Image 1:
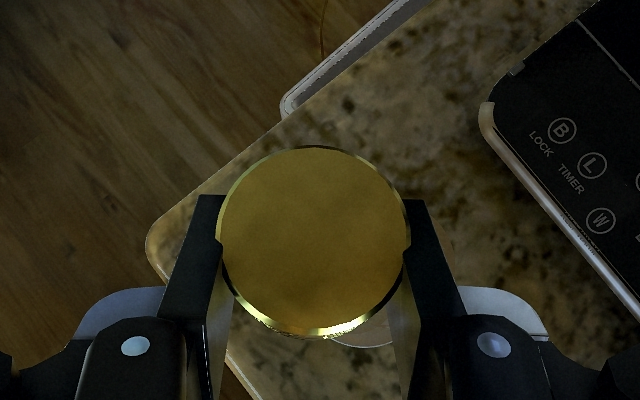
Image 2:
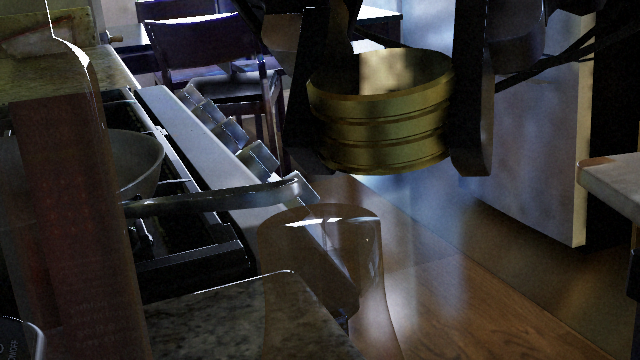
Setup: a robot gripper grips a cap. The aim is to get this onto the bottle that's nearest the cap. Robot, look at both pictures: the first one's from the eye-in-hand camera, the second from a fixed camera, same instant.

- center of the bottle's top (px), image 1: (391, 263)
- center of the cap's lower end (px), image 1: (312, 255)
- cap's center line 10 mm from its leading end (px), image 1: (312, 244)
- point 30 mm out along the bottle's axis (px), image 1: (414, 252)
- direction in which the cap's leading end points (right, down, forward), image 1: [-0.03, 0.31, 0.95]
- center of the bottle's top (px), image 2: (318, 226)
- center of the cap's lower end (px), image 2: (389, 143)
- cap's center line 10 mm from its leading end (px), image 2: (384, 104)
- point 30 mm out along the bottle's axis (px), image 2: (307, 114)
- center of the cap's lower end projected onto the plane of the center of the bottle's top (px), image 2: (393, 231)
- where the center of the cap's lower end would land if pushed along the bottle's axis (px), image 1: (312, 262)

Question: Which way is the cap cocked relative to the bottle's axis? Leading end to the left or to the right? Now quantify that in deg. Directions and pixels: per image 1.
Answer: left, 1 deg

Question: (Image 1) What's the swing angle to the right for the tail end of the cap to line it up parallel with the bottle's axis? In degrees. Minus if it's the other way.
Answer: -1

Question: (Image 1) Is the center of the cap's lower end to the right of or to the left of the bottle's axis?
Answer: left

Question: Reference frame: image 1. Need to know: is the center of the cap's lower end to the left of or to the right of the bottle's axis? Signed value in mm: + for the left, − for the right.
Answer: 20.0

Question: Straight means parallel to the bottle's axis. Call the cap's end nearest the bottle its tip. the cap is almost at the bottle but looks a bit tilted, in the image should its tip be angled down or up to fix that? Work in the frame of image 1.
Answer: its tip should be angled up.

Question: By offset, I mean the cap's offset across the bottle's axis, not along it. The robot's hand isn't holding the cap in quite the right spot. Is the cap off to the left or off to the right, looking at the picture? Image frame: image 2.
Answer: It's off to the right.

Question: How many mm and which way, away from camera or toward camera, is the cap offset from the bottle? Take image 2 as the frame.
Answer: 6.3 mm toward the camera.

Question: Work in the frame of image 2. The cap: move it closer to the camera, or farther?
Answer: Farther
